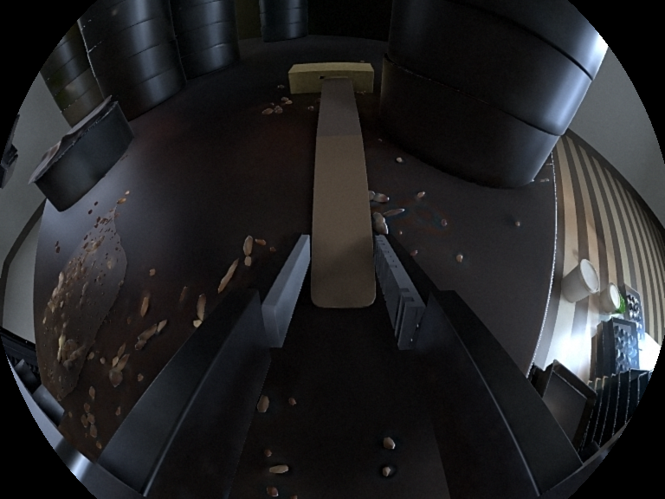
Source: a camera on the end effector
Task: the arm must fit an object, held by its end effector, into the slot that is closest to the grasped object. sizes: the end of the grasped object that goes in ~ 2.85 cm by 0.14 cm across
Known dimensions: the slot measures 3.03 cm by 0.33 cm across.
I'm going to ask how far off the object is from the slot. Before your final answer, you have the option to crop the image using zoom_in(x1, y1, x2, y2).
zoom_in(290, 40, 390, 140)
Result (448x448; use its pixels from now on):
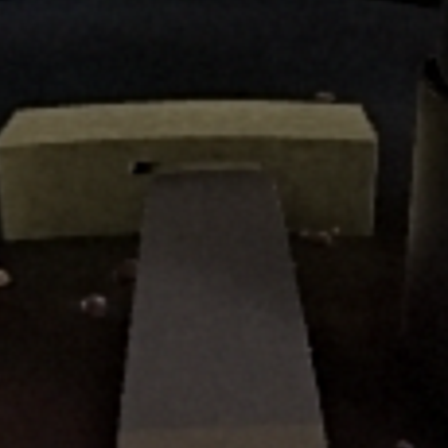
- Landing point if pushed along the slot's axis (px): (210, 169)
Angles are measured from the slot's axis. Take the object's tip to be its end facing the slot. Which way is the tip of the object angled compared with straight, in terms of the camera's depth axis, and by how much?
Toward the camera, 4°
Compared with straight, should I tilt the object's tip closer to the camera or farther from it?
Farther from the camera.
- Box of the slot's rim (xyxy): [130, 161, 263, 175]
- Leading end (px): (210, 172)
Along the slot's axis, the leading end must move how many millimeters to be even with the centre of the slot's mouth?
Can't tell exactly at this size: roughly 0 to 16 mm. A closer look would help.
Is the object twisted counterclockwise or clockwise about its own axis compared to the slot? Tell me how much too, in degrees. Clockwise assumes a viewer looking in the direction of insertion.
Counterclockwise, 2°
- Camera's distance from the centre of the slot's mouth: 26.7 cm
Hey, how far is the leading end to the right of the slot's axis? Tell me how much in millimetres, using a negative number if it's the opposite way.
3.2
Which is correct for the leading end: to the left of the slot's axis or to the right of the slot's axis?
Right
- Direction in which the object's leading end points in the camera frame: [0.00, -0.88, 0.48]
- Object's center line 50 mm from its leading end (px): (214, 254)
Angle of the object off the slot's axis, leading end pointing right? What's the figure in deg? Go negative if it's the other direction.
-2
